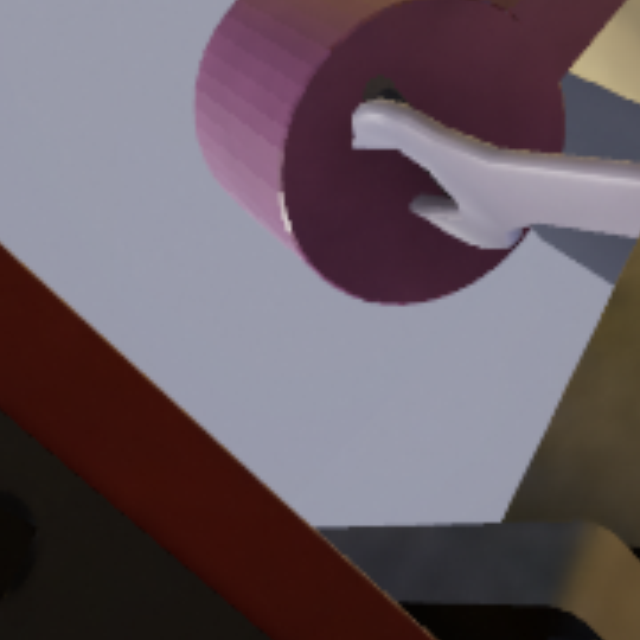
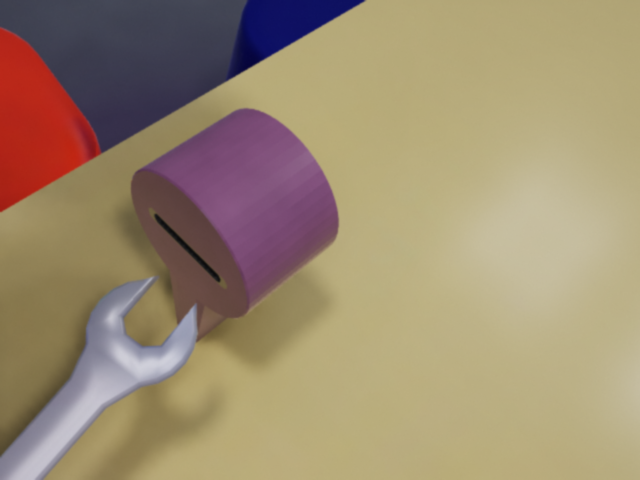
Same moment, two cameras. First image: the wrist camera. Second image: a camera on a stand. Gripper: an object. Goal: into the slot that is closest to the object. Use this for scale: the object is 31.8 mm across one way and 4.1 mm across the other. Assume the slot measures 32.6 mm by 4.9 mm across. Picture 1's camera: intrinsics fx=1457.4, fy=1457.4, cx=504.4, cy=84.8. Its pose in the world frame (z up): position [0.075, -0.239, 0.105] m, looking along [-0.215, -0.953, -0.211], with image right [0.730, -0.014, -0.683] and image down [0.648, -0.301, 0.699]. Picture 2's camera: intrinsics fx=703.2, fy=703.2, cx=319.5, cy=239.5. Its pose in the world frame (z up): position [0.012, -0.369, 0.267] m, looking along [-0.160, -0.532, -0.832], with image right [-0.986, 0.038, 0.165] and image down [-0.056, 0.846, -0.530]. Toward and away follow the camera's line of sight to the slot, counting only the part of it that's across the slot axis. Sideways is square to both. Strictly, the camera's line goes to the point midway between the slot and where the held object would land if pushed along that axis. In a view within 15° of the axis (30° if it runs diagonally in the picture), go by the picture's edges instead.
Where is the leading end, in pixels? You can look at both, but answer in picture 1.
(384, 169)
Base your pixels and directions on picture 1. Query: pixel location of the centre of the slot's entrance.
(431, 153)
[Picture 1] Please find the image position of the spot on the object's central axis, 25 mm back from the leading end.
(468, 180)
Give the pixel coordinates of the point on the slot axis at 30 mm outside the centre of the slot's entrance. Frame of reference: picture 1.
(519, 209)
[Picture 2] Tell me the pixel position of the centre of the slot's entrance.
(186, 247)
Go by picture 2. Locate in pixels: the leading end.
(178, 289)
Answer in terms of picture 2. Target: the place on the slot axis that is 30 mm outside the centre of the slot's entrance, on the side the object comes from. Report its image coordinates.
(110, 301)
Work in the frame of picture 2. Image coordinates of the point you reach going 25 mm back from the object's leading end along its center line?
(120, 355)
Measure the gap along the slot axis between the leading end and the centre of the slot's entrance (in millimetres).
15.4
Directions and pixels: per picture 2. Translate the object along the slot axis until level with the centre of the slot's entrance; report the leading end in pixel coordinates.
(217, 260)
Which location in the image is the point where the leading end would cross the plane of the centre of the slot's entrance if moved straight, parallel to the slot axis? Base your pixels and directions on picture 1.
(344, 142)
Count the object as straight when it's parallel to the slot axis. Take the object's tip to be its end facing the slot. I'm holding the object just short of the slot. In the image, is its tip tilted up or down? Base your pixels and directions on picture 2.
Up
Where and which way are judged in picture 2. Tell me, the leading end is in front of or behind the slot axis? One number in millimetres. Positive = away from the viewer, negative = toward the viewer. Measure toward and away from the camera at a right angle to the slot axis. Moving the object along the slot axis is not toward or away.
-15.0
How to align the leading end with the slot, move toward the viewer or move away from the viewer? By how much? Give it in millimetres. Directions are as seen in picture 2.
15.0 mm away
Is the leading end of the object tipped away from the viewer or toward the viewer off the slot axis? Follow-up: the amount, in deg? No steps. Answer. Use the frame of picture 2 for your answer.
8 degrees toward
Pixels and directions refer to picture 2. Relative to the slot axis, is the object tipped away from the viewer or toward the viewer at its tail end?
away
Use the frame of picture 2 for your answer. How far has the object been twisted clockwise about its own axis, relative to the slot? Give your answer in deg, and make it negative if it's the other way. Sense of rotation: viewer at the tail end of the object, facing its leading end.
1
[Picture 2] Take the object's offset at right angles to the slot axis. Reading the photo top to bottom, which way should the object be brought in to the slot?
Toward the top
